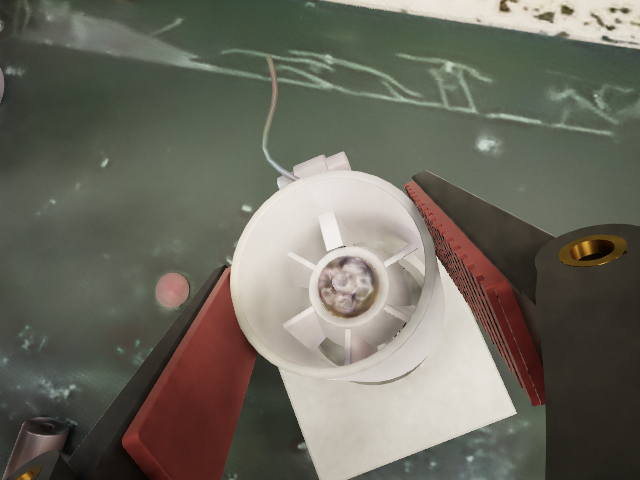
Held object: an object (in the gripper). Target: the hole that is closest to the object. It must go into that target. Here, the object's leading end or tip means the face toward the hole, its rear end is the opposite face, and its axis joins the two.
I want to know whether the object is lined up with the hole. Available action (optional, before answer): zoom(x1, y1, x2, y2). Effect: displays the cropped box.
zoom(240, 190, 530, 480)
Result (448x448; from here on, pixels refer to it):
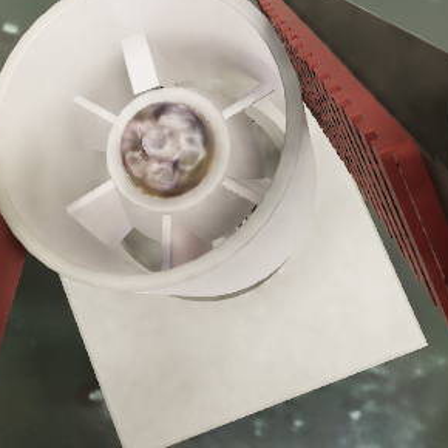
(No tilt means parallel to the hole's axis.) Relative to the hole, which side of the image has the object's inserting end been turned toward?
Right
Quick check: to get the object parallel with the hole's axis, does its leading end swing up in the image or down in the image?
up
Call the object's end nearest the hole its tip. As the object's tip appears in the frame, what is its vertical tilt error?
Tip tilted down
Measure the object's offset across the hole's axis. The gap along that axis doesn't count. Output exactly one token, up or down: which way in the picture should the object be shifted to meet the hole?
down
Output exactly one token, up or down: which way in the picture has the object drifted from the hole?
up
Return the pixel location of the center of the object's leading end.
(199, 177)
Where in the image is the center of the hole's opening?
(201, 194)
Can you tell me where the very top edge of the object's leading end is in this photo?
(202, 70)
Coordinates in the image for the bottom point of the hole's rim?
(202, 301)
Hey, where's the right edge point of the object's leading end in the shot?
(317, 171)
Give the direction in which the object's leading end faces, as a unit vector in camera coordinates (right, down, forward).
[0.32, 0.32, 0.89]
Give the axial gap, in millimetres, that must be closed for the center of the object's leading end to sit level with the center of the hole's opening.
Hard to tell from nearly end-on: about 13 to 32 mm. A look from the side would settle it.
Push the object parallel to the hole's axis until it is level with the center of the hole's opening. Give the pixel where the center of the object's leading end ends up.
(196, 174)
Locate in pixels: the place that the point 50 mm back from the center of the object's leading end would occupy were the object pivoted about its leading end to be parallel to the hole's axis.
(209, 185)
